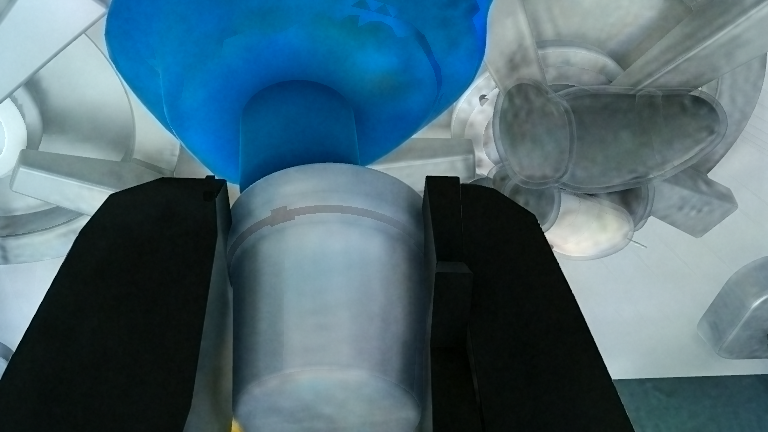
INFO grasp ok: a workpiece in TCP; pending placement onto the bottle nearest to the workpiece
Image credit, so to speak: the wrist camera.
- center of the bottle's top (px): x=301, y=190
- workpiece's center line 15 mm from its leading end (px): x=329, y=342
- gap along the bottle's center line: 8.5 mm
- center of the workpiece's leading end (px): x=332, y=233
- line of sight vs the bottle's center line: 47.7°
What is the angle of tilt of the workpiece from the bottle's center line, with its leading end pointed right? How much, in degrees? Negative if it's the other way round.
4.4
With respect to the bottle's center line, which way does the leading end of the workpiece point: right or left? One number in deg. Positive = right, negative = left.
4.4
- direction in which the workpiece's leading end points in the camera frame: [-0.02, -0.76, 0.65]
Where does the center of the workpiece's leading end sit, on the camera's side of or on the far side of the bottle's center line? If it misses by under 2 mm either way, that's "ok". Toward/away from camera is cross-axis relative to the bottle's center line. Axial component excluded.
ok
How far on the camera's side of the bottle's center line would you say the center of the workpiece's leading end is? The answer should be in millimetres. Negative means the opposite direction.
1.6
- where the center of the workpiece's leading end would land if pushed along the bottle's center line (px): x=328, y=180
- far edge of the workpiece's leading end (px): x=334, y=294
